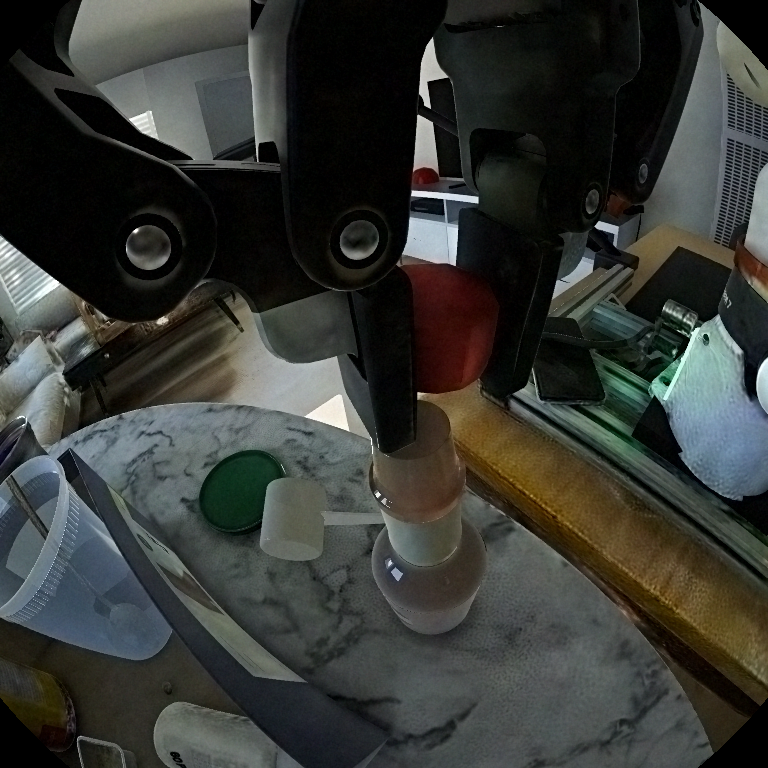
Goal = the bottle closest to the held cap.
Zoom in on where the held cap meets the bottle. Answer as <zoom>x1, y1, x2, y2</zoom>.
<zoom>280, 260, 530, 510</zoom>
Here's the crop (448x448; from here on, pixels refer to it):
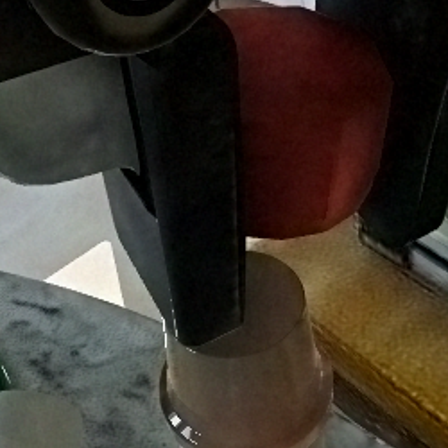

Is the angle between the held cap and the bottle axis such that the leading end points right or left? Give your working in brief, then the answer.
Leading end at (270, 162)
10 mm back along its center line: (272, 91)
If it were straight, that would be at (263, 87)
The difference has a component of 7.5 px right
At about 9.27 px/mm, that's 7.5 / 9.27 = 0.8 mm
Its tail end leans asin(0.8 / 10) = 5° that way, so its leading end points left
=> Left

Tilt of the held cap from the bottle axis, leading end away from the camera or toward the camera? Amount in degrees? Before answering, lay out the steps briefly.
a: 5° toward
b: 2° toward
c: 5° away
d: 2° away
Leading end at (270, 162)
10 mm back along its center line: (272, 91)
If it were straight, that would be at (263, 87)
The difference has a component of 4.1 px toward the camera
At about 4.55 px/mm, that's 4.1 / 4.55 = 0.9 mm
Its tail end leans asin(0.9 / 10) = 5° that way, so its leading end points away from the camera
=> c

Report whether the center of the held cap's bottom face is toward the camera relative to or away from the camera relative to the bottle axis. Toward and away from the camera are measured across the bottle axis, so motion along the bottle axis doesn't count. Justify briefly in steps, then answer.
Leading end at (270, 162), bottle at (232, 299)
Gap along the axis ≈ 15.0 mm
Pushed straight on, it lands at (276, 253)
Its miss has a component of 41.1 px away from the camera
Scale that way ≈ 5.61 px/mm
Offset = 41.1 / 5.61 = 7.3 mm
=> Away
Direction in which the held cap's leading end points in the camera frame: [0.07, 0.69, 0.72]
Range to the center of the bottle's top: 7.7 cm
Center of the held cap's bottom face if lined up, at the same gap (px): (219, 207)
